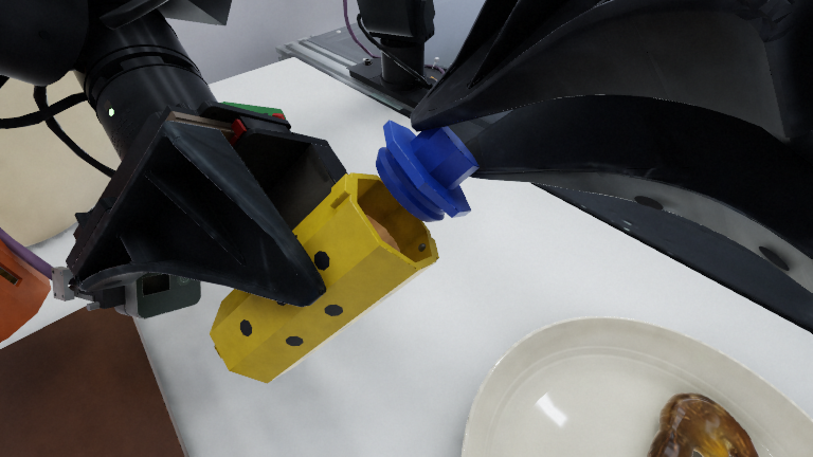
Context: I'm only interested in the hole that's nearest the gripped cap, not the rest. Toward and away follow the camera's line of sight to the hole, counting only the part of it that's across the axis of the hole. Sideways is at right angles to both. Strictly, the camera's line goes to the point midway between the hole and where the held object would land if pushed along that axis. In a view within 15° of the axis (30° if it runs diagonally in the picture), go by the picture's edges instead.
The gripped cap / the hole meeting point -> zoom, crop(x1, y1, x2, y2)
crop(310, 110, 500, 300)
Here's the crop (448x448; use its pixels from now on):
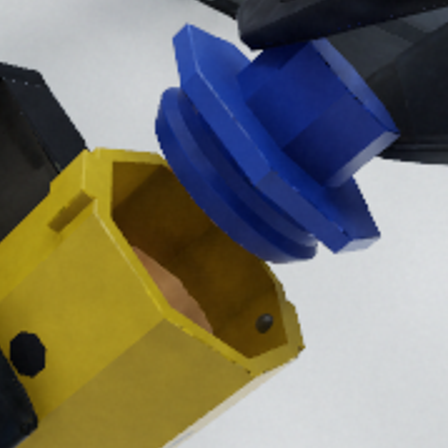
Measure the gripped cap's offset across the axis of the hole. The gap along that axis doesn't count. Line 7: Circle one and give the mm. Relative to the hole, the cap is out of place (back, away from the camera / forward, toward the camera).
Back, away from the camera, 11 mm
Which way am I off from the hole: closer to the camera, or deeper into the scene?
Deeper into the scene.
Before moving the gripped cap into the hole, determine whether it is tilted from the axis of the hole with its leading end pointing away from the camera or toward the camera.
Toward
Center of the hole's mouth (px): [202, 254]
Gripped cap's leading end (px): [225, 188]
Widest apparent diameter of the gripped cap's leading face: 204 px
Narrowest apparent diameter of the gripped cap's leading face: 60 px
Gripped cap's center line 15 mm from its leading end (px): [287, 132]
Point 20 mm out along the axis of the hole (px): [289, 180]
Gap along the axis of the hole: 7 mm
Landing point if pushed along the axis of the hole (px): [198, 211]
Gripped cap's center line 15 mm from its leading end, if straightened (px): [287, 133]
